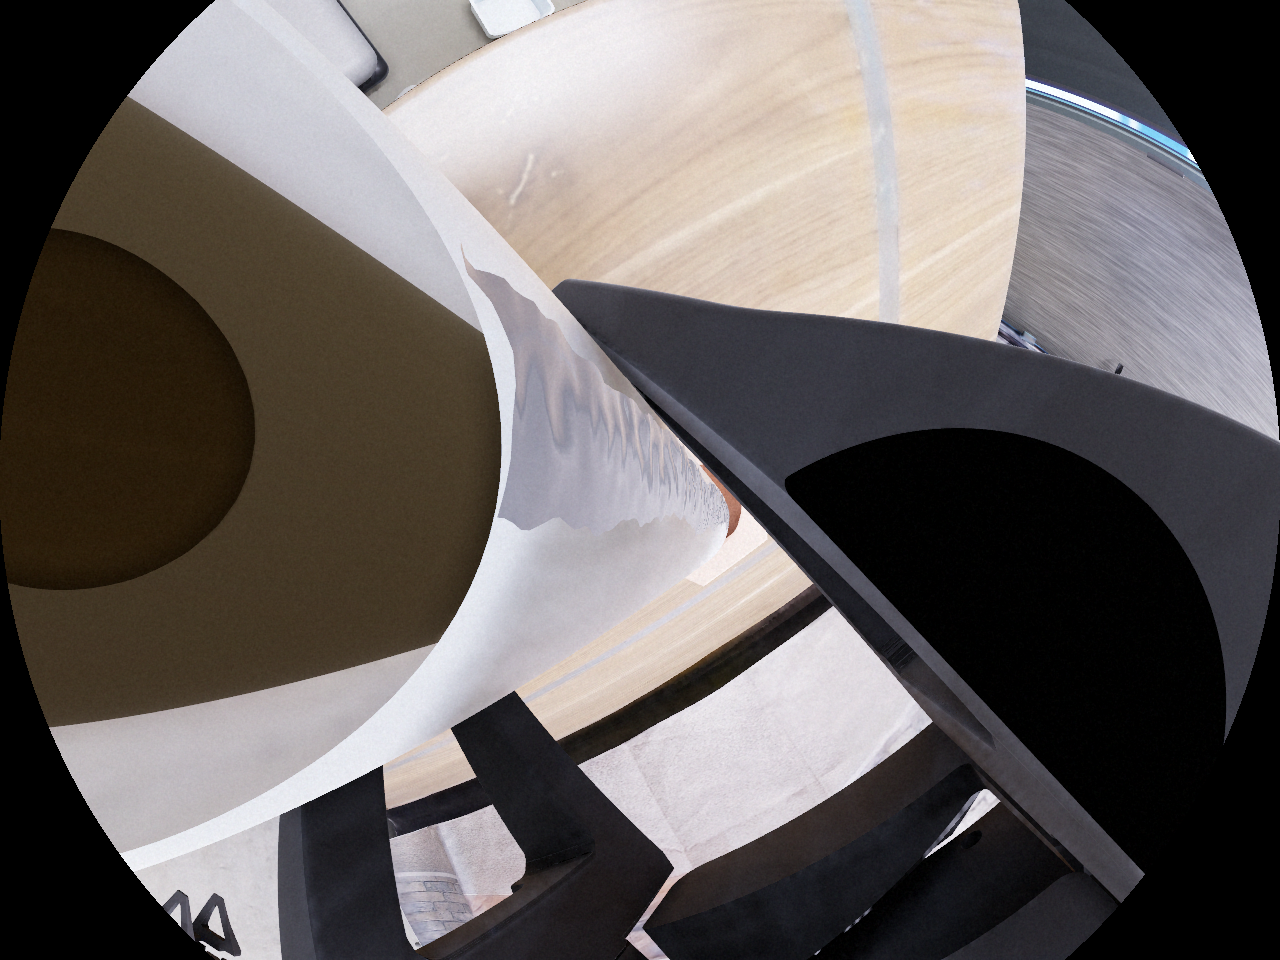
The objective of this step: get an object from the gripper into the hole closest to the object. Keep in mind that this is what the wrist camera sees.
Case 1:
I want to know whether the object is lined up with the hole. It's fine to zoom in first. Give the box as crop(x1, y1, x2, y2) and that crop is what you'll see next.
crop(480, 350, 830, 700)
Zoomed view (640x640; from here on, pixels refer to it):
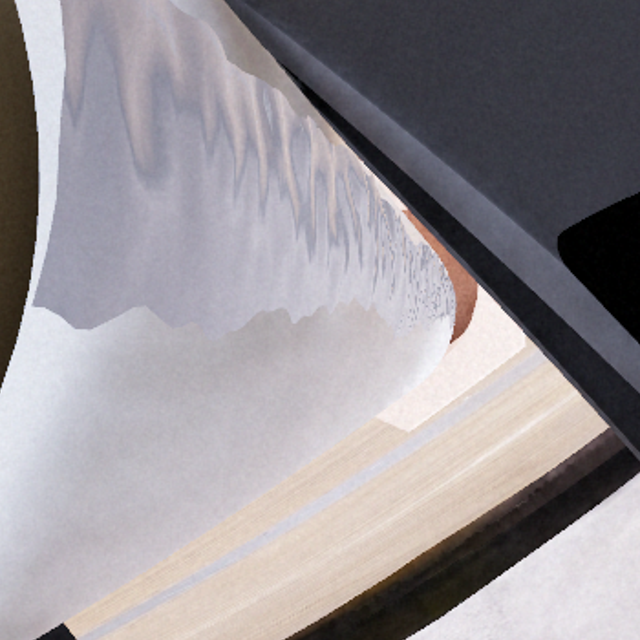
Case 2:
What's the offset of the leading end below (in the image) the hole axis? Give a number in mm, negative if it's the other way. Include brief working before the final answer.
Leading end at (359, 311), hole at (389, 290)
Gap along the axis ≈ 28.2 mm
Pushed straight in, it lands at (379, 302)
Its miss has a component of 12.6 px toward the bottom of the picture
Scale that way ≈ 3.63 px/mm
Offset = 12.6 / 3.63 = 3.5 mm
Answer: +3.5
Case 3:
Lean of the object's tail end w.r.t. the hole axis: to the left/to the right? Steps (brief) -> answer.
Leading end at (359, 311)
50 mm back along its center line: (313, 305)
If it were straight, that would be at (304, 334)
The difference has a component of 8.6 px to the right
At about 5.35 px/mm, that's 8.6 / 5.35 = 1.6 mm
Its tail end leans asin(1.6 / 50) = 2° that way, so its leading end points to the left
Answer: right
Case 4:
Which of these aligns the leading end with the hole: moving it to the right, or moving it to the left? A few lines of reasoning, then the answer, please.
Leading end at (359, 311), hole at (389, 290)
Gap along the axis ≈ 28.2 mm
Pushed straight in, it lands at (379, 302)
Its miss has a component of 10.0 px to the left
Scale that way ≈ 3.59 px/mm
Offset = 10.0 / 3.59 = 2.8 mm
Answer: right
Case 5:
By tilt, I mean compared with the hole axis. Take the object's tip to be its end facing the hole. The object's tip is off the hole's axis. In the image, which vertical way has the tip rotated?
Down
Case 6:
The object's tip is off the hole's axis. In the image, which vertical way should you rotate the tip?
Up
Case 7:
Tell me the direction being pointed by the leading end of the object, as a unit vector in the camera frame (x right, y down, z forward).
[0.25, 0.11, 0.96]
